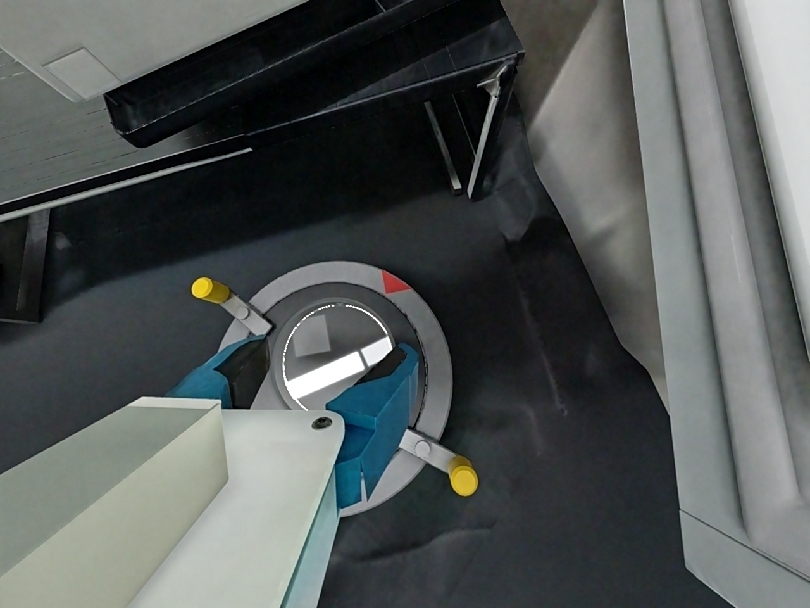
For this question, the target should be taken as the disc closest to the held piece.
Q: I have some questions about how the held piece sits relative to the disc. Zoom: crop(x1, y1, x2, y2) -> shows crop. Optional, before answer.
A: crop(150, 198, 560, 608)
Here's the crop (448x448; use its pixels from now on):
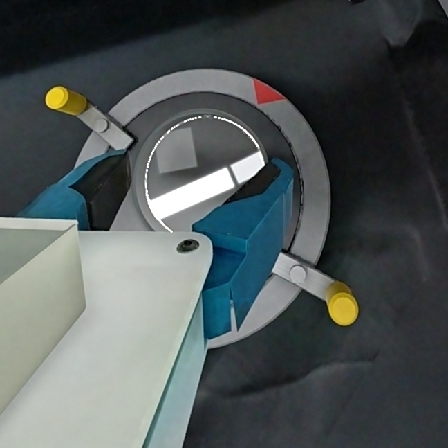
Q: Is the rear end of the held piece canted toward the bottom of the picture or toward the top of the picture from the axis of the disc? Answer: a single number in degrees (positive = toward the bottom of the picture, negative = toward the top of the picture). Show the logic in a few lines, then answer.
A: Leading end at (204, 177)
10 mm back along its center line: (199, 178)
If it were straight, that would be at (199, 177)
The difference has a component of 1.4 px toward the bottom of the picture
At about 1.52 px/mm, that's 1.4 / 1.52 = 0.9 mm
Its rear end leans asin(0.9 / 10) = 5° that way, so its leading end points toward the top of the picture
=> 5
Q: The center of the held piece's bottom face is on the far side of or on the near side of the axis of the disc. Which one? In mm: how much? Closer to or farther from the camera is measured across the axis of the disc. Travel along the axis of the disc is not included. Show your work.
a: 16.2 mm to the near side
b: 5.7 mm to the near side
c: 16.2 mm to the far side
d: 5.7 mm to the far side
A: Leading end at (204, 177), disc at (195, 193)
Gap along the axis ≈ 27.7 mm
Pushed straight on, it lands at (215, 177)
Its miss has a component of 19.9 px to the near side
Scale that way ≈ 1.23 px/mm
Offset = 19.9 / 1.23 = 16.2 mm
=> a
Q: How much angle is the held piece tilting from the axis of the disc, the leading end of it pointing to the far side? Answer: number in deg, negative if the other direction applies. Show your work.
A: Leading end at (204, 177)
10 mm back along its center line: (199, 178)
If it were straight, that would be at (199, 177)
The difference has a component of 0.4 px to the far side
At about 1.46 px/mm, that's 0.4 / 1.46 = 0.3 mm
Its rear end leans asin(0.3 / 10) = 2° that way, so its leading end points to the near side
=> -2
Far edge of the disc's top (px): (92, 196)
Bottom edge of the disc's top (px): (190, 314)
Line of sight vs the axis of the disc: 19°
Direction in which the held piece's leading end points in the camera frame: [0.08, 0.14, 0.99]
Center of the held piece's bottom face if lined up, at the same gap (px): (181, 194)
